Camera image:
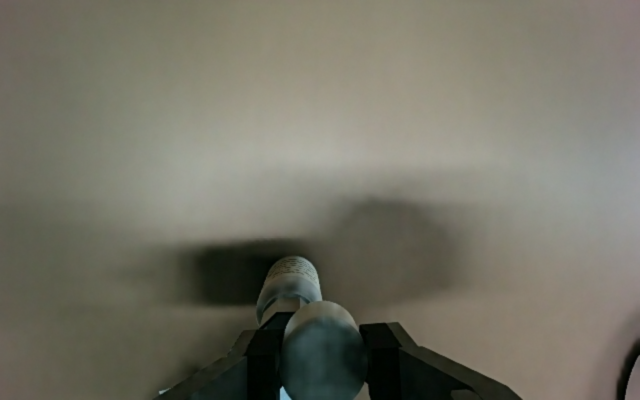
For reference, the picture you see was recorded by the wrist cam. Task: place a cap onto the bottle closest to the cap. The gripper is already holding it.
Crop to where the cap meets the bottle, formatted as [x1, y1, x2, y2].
[250, 220, 430, 400]
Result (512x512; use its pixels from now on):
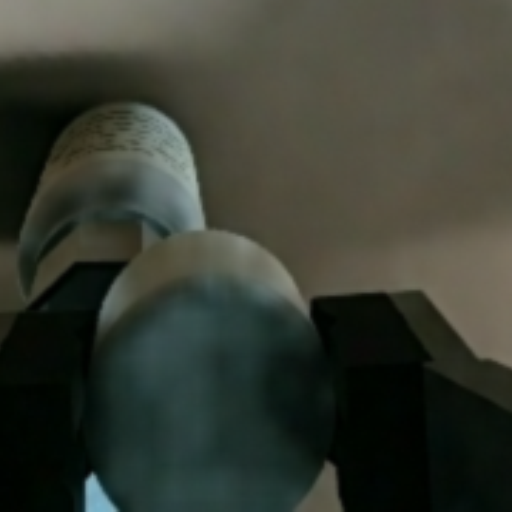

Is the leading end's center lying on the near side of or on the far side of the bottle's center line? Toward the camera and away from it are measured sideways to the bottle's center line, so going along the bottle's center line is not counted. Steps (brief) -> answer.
Leading end at (203, 339), bottle at (106, 337)
Gap along the axis ≈ 2.9 mm
Pushed straight on, it lands at (200, 324)
Its miss has a component of 5.5 px to the near side
Scale that way ≈ 6.69 px/mm
Offset = 5.5 / 6.69 = 0.8 mm
=> Near side

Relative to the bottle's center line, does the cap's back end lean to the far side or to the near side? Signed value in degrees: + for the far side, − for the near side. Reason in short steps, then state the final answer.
Leading end at (203, 339)
10 mm back along its center line: (208, 388)
If it were straight, that would be at (211, 401)
The difference has a component of 12.0 px to the near side
At about 7.81 px/mm, that's 12.0 / 7.81 = 1.5 mm
Its back end leans asin(1.5 / 10) = 9° that way, so its leading end points to the far side
=> -9

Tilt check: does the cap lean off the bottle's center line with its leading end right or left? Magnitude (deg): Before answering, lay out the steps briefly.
Leading end at (203, 339)
10 mm back along its center line: (208, 388)
If it were straight, that would be at (211, 401)
The difference has a component of 2.4 px left
At about 8.23 px/mm, that's 2.4 / 8.23 = 0.3 mm
Its back end leans asin(0.3 / 10) = 2° that way, so its leading end points right
=> Right, 2°

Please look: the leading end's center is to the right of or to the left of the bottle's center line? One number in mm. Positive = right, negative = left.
13.4
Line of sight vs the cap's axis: 30°
